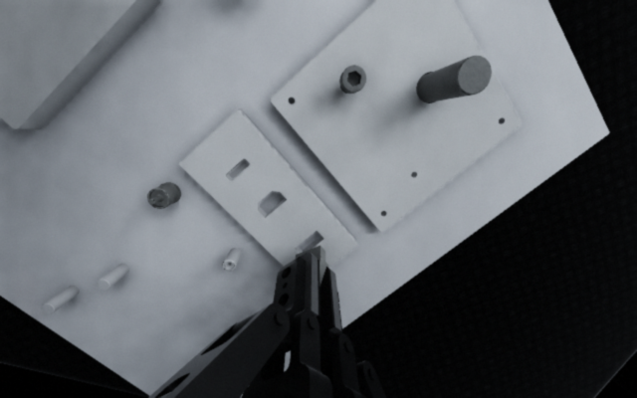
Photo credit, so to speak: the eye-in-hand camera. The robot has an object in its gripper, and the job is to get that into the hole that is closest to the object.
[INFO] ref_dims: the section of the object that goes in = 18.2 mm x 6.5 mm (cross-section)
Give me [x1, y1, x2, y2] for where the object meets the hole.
[240, 190, 340, 290]
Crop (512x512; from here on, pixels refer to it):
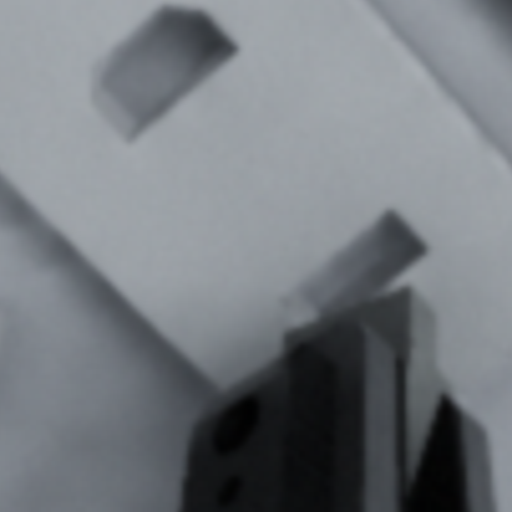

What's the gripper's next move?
Tilt the object's back end 6° right and 20° towards the camera, pivoting on its leading end. Turn it 10° counterclockwise, as seen from its back end. Move the object 1.6 mm towards the camera. Then slide it straight in.

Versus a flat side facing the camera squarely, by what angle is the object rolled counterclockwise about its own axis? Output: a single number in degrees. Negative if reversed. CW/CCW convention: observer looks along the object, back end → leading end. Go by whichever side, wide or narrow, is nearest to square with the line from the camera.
33
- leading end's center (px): (359, 324)
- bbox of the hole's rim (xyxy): [277, 209, 429, 342]
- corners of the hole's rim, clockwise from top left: (277, 302), (391, 209), (429, 250), (316, 342)
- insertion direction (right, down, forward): [-0.06, -0.27, 0.96]
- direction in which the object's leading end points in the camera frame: [0.02, -0.59, 0.81]
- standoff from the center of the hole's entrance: 10.2 mm
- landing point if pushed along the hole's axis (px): (357, 287)
